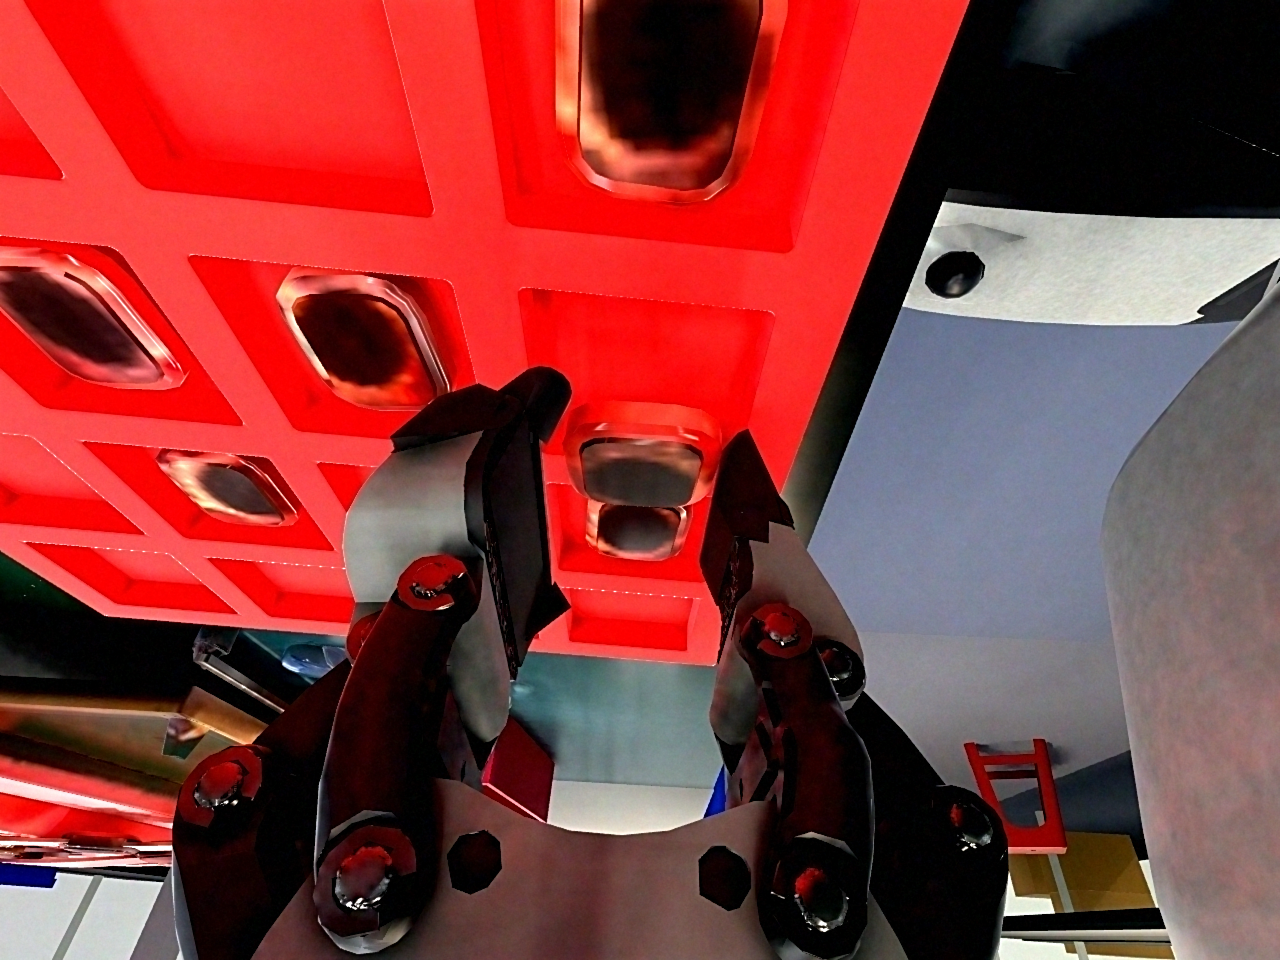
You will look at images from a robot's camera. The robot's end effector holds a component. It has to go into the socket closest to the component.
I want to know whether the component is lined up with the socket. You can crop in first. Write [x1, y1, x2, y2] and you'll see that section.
[470, 190, 910, 630]
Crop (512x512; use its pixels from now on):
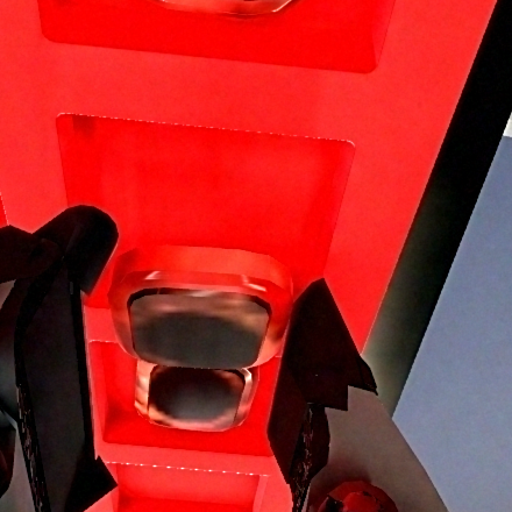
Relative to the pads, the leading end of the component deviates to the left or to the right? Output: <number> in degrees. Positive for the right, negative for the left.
0
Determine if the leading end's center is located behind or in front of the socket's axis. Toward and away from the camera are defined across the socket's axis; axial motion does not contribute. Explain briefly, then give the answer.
Leading end at (200, 291), socket at (200, 236)
Gap along the axis ≈ 11.5 mm
Pushed straight in, it lands at (203, 248)
Its miss has a component of 11.0 px away from the viewer
Scale that way ≈ 3.54 px/mm
Offset = 11.0 / 3.54 = 3.1 mm
Answer: behind
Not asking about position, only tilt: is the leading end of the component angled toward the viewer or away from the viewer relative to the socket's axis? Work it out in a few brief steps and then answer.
Leading end at (200, 291)
10 mm back along its center line: (197, 338)
If it were straight, that would be at (197, 332)
The difference has a component of 7.0 px away from the viewer
At about 3.26 px/mm, that's 7.0 / 3.26 = 2.1 mm
Its rear end leans asin(2.1 / 10) = 12° that way, so its leading end points toward the viewer
Answer: toward
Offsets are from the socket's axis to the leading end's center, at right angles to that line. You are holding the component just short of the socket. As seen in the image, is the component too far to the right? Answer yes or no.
Yes
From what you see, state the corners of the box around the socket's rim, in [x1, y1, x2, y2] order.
[54, 113, 366, 327]
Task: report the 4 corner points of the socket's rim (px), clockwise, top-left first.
(54, 113), (366, 141), (307, 327), (76, 308)
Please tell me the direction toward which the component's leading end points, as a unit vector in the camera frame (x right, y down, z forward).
[0.06, -0.91, 0.41]
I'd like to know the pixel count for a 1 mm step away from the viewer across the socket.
3.6
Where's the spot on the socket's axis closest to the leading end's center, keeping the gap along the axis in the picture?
(197, 280)
